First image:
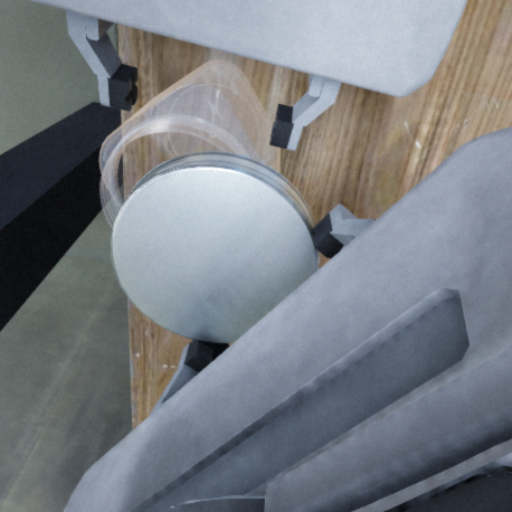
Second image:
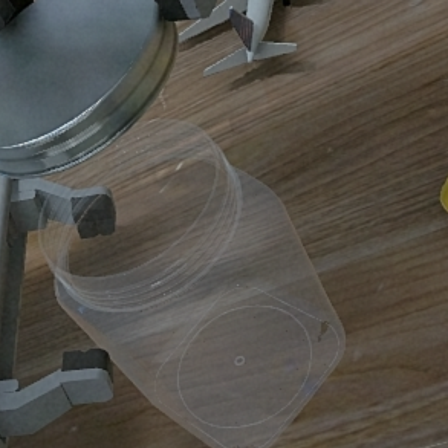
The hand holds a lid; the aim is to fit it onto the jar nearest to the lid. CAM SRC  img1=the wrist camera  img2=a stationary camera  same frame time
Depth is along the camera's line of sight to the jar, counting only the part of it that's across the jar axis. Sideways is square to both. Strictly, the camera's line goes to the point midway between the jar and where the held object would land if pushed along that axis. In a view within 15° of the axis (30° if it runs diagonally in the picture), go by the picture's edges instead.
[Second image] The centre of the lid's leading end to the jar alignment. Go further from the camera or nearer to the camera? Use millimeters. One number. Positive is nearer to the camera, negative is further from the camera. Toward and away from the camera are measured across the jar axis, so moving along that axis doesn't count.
23.9
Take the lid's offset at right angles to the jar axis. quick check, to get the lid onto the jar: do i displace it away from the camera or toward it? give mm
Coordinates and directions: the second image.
toward the camera, 23.9 mm
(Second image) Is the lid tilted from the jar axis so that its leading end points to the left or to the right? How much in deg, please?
Right, 1°
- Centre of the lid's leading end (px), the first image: [219, 247]
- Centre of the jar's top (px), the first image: [177, 206]
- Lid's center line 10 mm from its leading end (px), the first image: [216, 260]
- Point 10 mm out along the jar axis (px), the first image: [173, 216]
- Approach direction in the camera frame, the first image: [0.02, -0.54, 0.84]
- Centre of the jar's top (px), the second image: [124, 195]
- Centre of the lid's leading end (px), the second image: [73, 87]
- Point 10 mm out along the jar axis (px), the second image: [111, 177]
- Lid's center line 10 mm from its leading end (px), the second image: [58, 66]
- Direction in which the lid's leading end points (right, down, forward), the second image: [0.48, 0.48, 0.73]
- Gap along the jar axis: 34.1 mm
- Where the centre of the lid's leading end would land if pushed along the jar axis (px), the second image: [117, 152]
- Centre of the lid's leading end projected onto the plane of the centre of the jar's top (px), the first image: [228, 212]
